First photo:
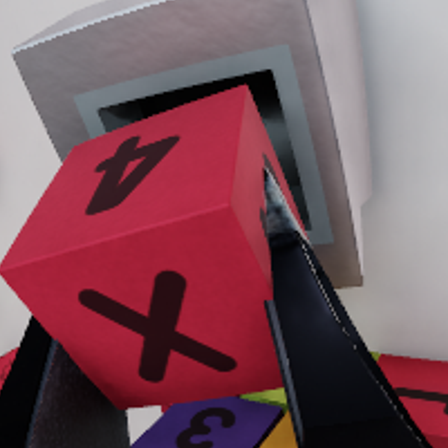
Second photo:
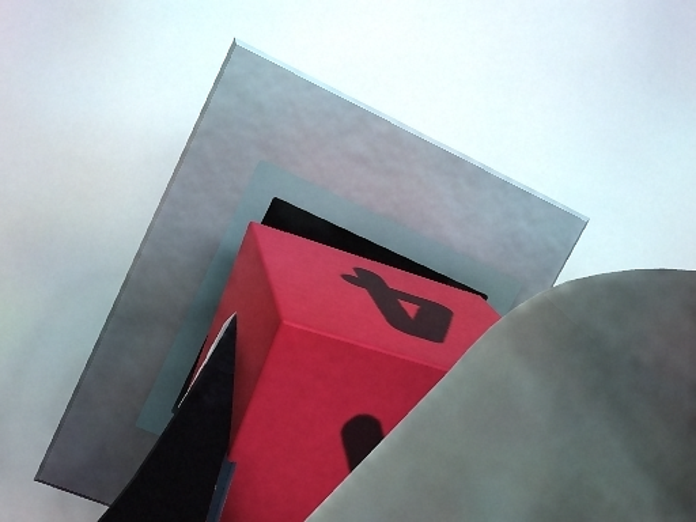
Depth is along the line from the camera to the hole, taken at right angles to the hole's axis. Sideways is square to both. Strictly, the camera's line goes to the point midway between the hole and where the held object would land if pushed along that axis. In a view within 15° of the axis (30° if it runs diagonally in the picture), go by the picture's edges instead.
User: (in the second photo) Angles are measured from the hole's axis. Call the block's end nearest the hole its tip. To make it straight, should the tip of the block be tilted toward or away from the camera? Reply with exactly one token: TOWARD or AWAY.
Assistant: AWAY
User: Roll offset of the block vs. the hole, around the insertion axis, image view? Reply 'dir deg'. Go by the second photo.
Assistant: ccw 5
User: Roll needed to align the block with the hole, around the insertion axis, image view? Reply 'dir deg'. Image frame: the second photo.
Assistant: cw 5
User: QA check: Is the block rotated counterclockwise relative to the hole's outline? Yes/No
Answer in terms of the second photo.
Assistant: Yes
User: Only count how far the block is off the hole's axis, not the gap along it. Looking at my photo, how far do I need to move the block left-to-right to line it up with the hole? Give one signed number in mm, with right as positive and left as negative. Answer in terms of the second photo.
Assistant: +2.3 mm
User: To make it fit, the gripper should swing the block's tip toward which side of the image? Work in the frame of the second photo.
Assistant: Right
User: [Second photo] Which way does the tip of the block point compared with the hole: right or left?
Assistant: Left
